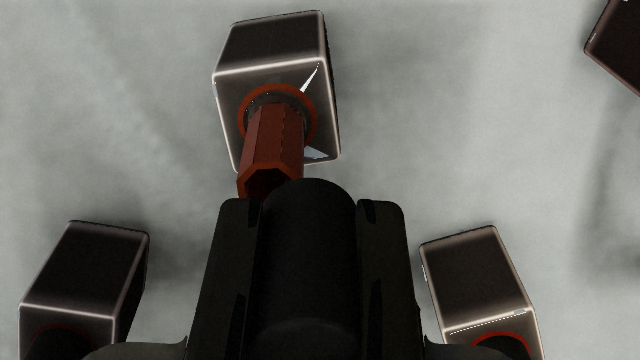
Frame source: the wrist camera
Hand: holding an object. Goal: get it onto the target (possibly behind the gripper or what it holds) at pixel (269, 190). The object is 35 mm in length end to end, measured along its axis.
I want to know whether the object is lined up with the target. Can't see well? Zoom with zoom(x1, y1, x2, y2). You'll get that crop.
zoom(150, 80, 430, 360)
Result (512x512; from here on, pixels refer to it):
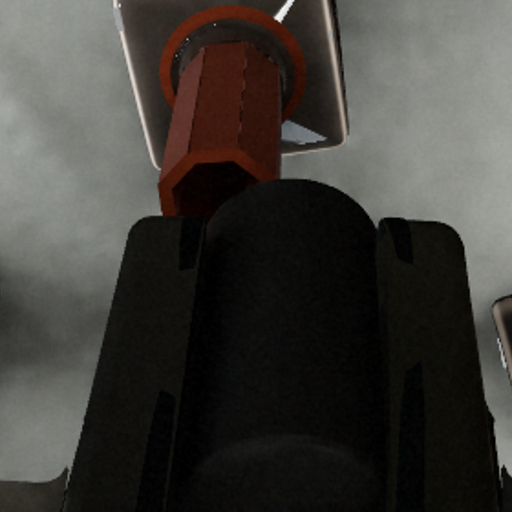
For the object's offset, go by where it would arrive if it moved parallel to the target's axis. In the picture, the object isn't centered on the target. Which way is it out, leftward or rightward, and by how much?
Rightward, 7.3 mm
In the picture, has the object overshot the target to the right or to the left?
It has overshot to the right.
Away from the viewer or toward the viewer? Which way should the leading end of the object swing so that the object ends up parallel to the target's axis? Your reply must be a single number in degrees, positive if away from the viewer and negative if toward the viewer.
1
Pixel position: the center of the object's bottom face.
(291, 255)
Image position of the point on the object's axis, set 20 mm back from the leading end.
(290, 393)
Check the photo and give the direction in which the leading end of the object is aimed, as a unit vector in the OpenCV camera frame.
[-0.01, -0.49, 0.87]
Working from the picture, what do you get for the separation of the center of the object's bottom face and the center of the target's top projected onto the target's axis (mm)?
10.1
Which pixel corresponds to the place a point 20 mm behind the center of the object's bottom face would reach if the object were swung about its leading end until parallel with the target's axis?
(291, 390)
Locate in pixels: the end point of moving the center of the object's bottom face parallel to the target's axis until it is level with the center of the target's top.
(291, 202)
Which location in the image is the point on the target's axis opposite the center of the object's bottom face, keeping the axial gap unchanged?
(213, 255)
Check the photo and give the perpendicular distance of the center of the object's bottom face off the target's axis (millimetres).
7.3
